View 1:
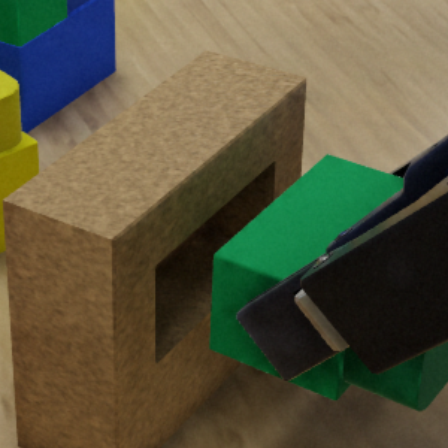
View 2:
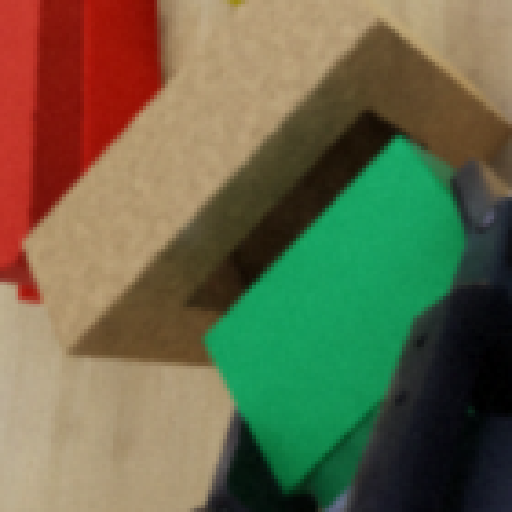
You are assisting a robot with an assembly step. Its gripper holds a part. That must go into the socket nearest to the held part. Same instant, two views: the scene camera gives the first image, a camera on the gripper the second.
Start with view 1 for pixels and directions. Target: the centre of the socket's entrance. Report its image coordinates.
(217, 259)
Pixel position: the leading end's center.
(270, 248)
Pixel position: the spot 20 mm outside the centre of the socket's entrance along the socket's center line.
(279, 281)
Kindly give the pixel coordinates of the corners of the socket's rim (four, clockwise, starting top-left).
(155, 265), (275, 160), (271, 253), (155, 365)
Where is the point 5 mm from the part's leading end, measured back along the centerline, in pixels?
(286, 254)
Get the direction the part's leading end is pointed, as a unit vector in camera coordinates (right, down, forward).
[-0.80, -0.30, 0.52]
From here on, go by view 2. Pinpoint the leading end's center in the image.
(336, 249)
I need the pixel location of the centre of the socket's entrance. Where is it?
(311, 221)
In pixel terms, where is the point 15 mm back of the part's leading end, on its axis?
(370, 299)
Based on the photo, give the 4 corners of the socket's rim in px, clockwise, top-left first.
(366, 108), (429, 146), (264, 319), (180, 305)
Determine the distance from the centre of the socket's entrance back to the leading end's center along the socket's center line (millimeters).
15
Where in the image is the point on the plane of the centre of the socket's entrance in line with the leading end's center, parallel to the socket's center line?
(305, 205)
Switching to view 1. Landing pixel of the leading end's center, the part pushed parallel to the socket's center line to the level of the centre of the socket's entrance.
(224, 232)
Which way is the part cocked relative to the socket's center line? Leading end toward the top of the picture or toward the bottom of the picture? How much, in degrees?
1 degree up
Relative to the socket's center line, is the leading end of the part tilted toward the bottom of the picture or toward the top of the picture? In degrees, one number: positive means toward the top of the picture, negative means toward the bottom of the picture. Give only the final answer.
1
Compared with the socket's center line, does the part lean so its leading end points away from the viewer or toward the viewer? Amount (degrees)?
0 degrees
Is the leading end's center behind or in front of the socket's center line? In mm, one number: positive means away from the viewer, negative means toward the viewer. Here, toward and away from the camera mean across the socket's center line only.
-1
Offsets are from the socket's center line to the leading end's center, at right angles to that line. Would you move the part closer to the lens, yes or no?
No
